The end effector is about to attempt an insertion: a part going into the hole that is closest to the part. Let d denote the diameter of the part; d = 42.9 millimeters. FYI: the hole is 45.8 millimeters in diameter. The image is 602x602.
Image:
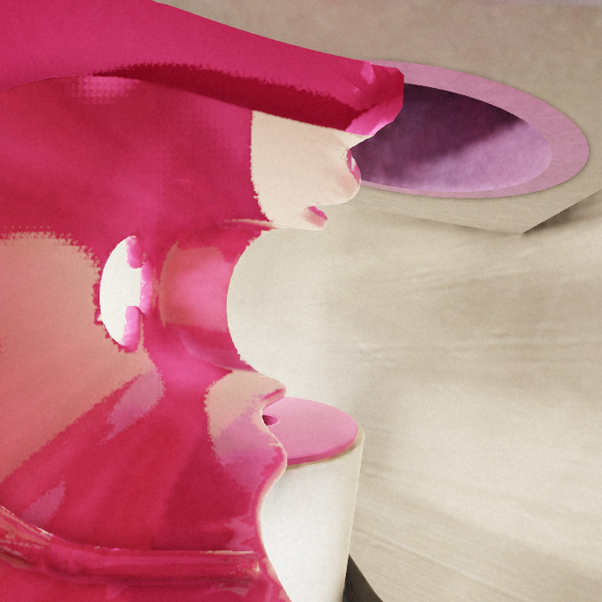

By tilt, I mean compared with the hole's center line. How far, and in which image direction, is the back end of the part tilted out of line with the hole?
11° to the right
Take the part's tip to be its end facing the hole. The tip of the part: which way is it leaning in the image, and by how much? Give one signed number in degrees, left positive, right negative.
11°
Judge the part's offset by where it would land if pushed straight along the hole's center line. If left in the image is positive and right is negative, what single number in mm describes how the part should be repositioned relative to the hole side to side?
-11.6 mm
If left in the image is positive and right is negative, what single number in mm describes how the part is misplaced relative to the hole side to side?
+11.6 mm
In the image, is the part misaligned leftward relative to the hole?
Yes
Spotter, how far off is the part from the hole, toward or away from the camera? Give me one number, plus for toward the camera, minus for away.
+7.1 mm
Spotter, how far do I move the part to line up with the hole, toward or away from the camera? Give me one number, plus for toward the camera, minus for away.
-7.1 mm
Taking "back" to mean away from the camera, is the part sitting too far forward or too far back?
too far forward
